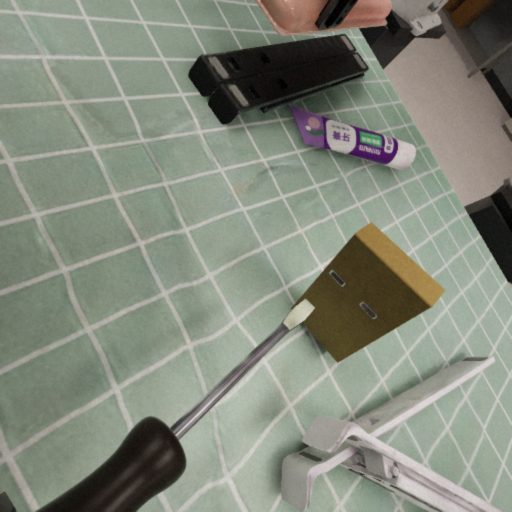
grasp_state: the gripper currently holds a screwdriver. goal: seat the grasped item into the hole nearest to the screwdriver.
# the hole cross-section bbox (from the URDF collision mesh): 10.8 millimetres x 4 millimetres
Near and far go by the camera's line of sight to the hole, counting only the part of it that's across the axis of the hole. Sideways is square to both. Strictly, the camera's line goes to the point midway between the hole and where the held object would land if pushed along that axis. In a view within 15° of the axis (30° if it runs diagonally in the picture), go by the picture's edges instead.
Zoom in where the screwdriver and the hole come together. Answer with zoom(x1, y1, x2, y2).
zoom(270, 240, 400, 370)
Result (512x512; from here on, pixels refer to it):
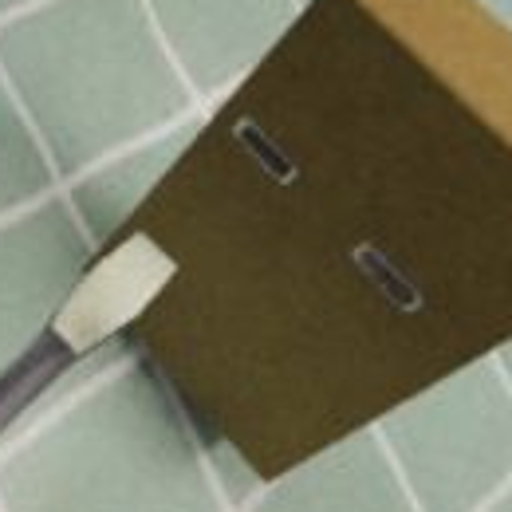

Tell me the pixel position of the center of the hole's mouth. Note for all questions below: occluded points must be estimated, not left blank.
(264, 151)

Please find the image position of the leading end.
(157, 250)

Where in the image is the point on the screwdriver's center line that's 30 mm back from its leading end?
(40, 363)

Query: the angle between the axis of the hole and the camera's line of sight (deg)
46°

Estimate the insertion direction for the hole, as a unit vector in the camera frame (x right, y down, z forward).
[0.72, -0.41, 0.56]

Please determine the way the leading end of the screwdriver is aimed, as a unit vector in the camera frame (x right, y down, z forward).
[0.64, -0.40, 0.66]

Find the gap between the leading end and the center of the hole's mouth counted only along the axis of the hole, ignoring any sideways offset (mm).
33 mm

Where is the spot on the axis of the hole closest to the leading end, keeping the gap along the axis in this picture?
(140, 248)

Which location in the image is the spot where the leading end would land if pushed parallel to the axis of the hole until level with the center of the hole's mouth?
(282, 151)

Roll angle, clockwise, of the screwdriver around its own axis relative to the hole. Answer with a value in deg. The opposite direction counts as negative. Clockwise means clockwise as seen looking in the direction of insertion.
-2

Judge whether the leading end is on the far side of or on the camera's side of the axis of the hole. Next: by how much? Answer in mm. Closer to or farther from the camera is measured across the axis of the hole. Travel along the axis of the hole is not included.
Camera's side, 3 mm

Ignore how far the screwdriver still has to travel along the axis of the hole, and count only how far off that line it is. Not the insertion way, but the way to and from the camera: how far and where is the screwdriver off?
3 mm too close to the camera

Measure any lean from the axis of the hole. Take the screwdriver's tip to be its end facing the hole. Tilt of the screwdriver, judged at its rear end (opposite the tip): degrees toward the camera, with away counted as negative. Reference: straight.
6°

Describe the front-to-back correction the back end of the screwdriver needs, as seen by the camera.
Leaning away from the camera

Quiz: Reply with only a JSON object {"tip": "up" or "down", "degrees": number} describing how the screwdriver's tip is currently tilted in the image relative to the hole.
{"tip": "up", "degrees": 4}

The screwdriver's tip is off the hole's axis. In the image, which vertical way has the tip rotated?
Up
